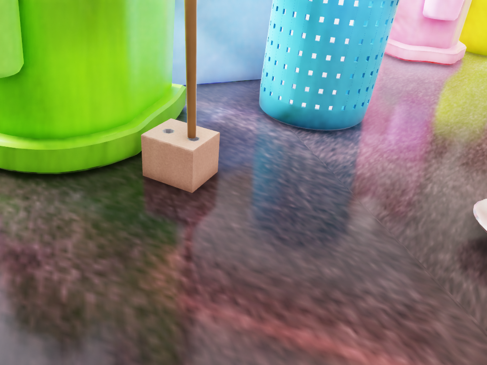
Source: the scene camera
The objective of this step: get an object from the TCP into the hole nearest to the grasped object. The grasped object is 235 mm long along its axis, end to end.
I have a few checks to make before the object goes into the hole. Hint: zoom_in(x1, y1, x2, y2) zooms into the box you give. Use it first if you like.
zoom_in(130, 60, 230, 160)
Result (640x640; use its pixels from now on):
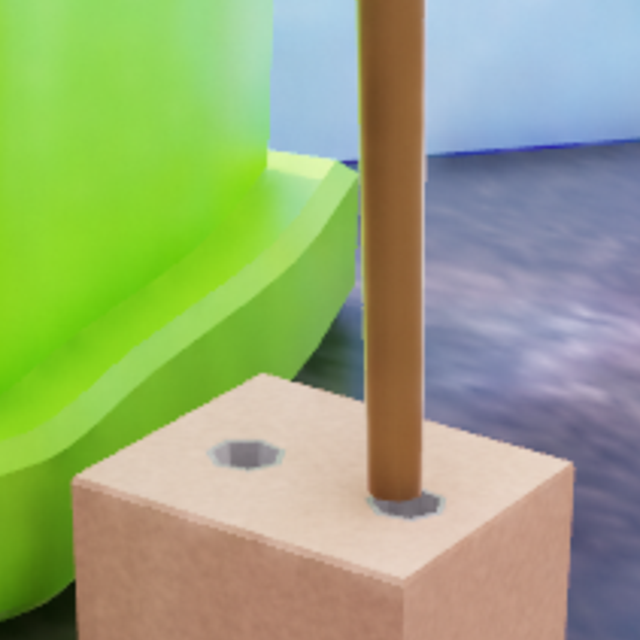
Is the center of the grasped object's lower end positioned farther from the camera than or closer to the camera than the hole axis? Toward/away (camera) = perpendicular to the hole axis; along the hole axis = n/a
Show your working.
Leading end at (395, 491), hole at (406, 503)
Gap along the axis ≈ 0.4 mm
Pushed straight in, it lands at (395, 495)
Its miss has a component of 6.9 px farther from the camera
Scale that way ≈ 5.38 px/mm
Offset = 6.9 / 5.38 = 1.3 mm
So: farther
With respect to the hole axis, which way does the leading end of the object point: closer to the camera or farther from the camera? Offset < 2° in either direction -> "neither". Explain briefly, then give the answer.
If it were straight, the object would be seen about 65° from end-on
It's seen about 68° from end-on
Its tail end leans 68 - 65 = 3° farther from the camera, so its leading end points closer to the camera
So: closer
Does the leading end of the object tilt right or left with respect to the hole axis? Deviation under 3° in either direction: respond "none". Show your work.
Leading end at (395, 491)
20 mm back along its center line: (393, 250)
If it were straight, that would be at (400, 255)
The difference has a component of 7.2 px left
At about 13.06 px/mm, that's 7.2 / 13.06 = 0.6 mm
Its tail end leans asin(0.6 / 20) = 2° that way, so its leading end points right
So: none
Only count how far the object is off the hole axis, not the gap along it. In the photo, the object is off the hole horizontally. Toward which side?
The left side
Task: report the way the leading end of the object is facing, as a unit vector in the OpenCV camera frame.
[-0.05, 0.89, 0.46]
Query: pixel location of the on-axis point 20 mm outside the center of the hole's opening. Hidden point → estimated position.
(412, 266)
